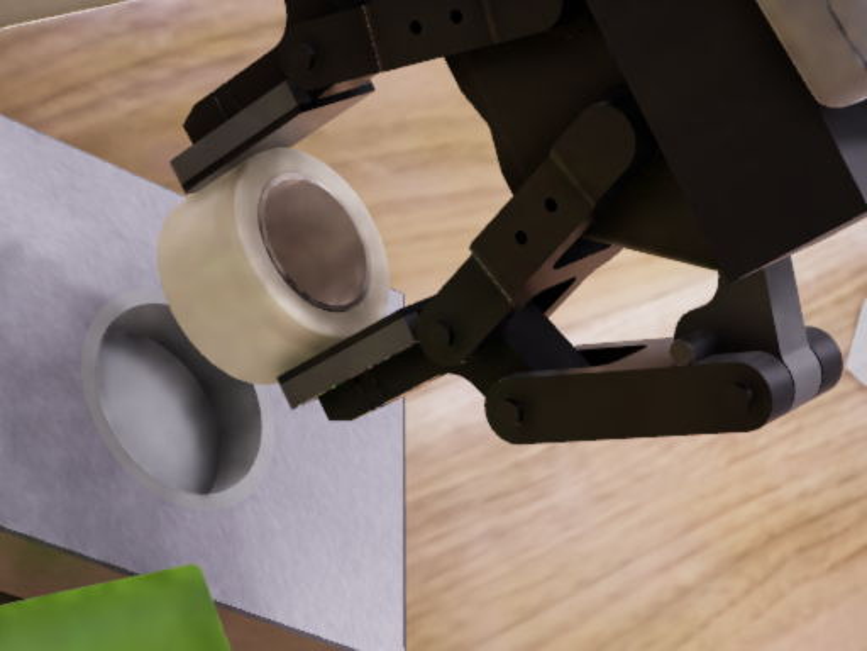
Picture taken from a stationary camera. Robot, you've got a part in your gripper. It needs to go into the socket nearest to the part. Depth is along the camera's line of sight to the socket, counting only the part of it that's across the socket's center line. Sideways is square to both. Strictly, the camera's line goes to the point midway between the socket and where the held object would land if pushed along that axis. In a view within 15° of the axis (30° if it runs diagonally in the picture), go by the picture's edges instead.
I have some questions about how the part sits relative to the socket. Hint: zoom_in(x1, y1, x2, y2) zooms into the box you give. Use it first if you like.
zoom_in(0, 130, 480, 610)
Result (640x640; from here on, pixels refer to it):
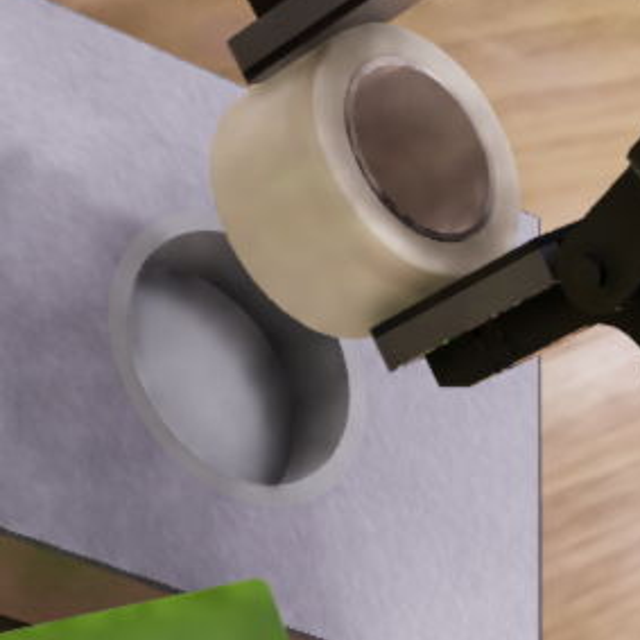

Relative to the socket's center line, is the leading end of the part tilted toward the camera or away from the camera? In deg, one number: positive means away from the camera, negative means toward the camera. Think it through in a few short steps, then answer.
If it were straight, the part would be seen about 47° from end-on
It's seen about 51° from end-on
Its rear end leans 51 - 47 = 4° away from the camera, so its leading end points toward the camera
So: -4
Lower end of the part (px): x=313, y=214
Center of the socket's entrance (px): x=241, y=356
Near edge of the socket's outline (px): x=156, y=412
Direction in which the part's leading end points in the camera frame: [-0.71, 0.40, 0.58]
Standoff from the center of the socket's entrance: 28.0 mm
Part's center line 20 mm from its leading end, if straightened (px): x=399, y=157
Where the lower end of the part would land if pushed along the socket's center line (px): x=197, y=289
